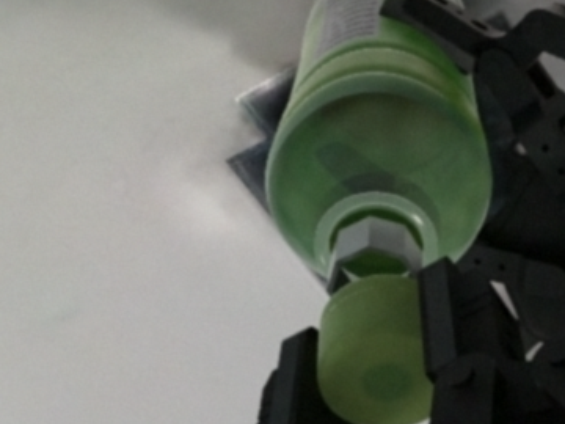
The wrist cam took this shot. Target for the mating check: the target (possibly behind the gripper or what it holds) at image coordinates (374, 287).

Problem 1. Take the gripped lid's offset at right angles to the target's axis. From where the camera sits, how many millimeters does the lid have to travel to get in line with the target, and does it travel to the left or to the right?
3.2 mm, to the left
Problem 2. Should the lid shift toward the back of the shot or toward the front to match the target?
Toward the back
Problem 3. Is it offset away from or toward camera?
Toward
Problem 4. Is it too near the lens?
Yes
